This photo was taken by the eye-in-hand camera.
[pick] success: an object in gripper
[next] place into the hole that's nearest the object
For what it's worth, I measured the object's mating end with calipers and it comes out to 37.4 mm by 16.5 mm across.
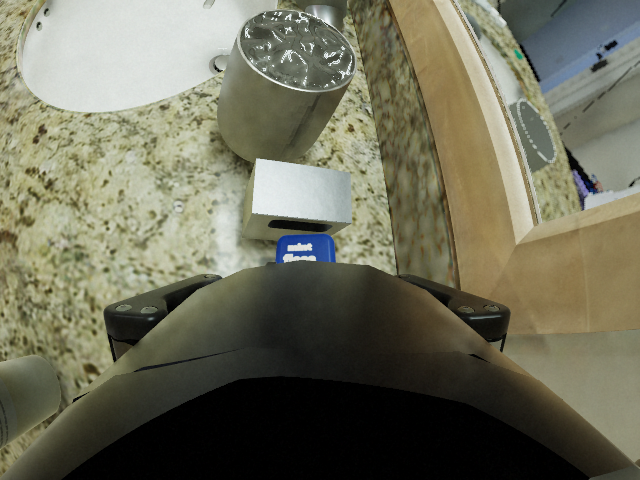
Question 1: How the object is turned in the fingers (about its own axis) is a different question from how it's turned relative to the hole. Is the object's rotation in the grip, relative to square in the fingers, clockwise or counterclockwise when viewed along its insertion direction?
Counterclockwise
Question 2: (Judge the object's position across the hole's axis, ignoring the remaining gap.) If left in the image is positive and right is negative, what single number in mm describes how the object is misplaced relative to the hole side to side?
-4.2 mm
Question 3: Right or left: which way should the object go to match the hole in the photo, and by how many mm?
Left, 4.2 mm
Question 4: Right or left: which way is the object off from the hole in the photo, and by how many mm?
Right, 4.2 mm
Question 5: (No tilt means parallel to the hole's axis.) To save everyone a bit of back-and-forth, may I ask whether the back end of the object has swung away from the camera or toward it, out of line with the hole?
Toward
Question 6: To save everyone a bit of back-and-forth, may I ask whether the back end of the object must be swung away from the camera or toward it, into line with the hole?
Away
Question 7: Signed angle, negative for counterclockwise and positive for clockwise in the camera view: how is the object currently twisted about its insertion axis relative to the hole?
-23°
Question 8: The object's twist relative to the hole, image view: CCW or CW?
CCW
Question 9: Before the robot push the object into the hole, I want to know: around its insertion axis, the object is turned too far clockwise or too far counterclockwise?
Too far counterclockwise
